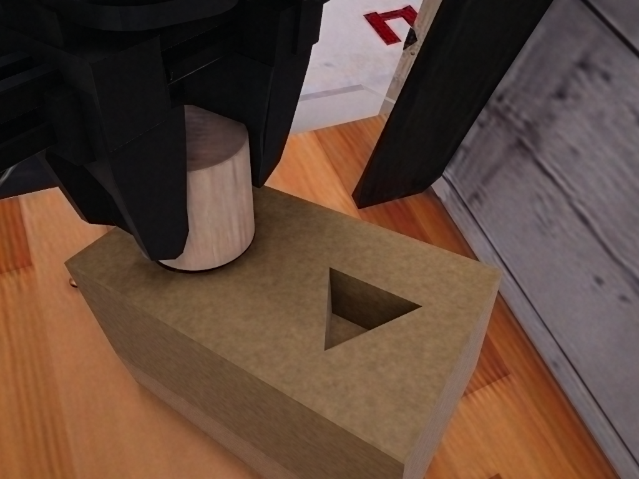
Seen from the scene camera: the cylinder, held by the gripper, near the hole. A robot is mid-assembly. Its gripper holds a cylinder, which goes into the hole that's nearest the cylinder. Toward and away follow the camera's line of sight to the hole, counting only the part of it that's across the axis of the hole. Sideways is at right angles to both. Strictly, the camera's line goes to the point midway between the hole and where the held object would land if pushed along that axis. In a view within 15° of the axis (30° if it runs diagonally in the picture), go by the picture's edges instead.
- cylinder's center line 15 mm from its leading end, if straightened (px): [188, 186]
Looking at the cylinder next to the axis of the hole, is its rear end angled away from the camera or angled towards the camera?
towards
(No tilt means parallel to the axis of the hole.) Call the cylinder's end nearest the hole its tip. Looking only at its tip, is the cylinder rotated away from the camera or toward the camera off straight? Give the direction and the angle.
Away from the camera, 4°
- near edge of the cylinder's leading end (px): [211, 269]
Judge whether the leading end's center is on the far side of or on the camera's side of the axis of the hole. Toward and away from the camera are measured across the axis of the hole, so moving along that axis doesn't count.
camera's side
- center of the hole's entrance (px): [203, 235]
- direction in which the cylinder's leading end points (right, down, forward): [-0.05, 0.72, 0.69]
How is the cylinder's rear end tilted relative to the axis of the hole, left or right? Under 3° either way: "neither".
right
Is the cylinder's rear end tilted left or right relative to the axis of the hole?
right
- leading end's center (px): [201, 232]
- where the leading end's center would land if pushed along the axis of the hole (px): [204, 242]
